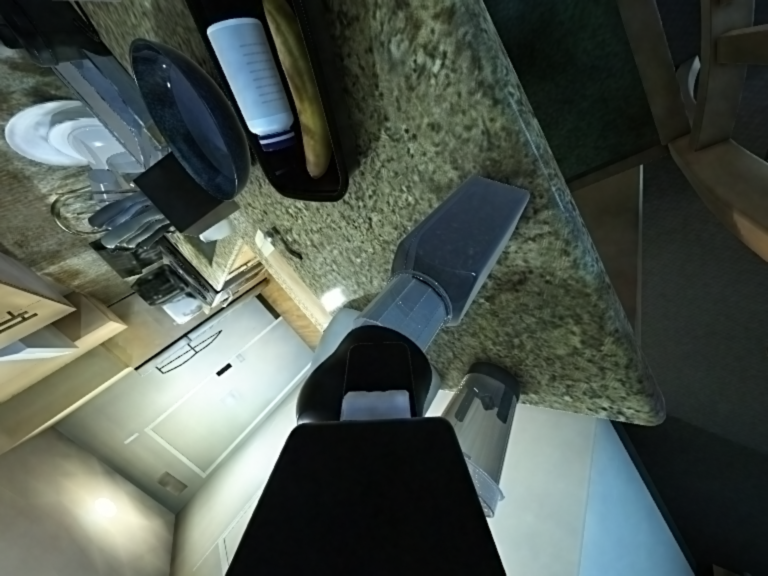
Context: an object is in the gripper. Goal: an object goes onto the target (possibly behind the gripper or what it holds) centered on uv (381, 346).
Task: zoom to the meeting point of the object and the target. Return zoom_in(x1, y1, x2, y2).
zoom_in(310, 240, 500, 430)
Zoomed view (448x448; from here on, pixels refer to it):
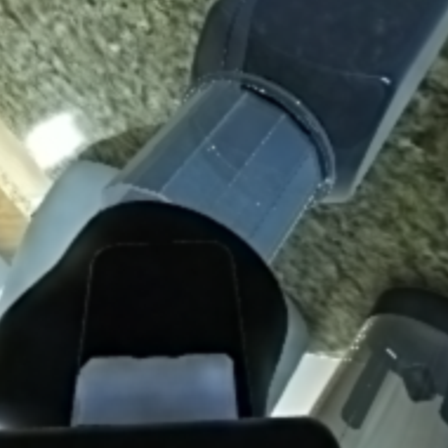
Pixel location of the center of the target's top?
[168, 251]
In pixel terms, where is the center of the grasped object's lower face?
[175, 295]
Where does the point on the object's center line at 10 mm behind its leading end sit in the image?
[155, 332]
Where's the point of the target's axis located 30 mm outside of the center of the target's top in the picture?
[81, 361]
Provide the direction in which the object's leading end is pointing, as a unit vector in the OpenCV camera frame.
[0.37, -0.45, 0.81]
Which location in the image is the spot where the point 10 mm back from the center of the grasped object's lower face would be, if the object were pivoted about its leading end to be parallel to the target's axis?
[145, 335]
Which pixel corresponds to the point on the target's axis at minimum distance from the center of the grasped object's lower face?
[140, 286]
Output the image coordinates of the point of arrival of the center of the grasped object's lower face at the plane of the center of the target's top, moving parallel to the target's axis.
[203, 257]
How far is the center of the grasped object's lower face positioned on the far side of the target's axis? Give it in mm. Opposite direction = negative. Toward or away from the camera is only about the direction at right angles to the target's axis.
-9
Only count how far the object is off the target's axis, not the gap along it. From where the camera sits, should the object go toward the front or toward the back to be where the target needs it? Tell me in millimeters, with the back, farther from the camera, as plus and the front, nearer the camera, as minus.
+9 mm
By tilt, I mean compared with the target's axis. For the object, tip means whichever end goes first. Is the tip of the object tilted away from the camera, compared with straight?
Yes
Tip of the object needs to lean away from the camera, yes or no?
No
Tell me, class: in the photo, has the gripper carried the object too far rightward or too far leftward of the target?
It has carried it too far rightward.
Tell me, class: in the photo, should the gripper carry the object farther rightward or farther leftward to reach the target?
It should carry it farther leftward.
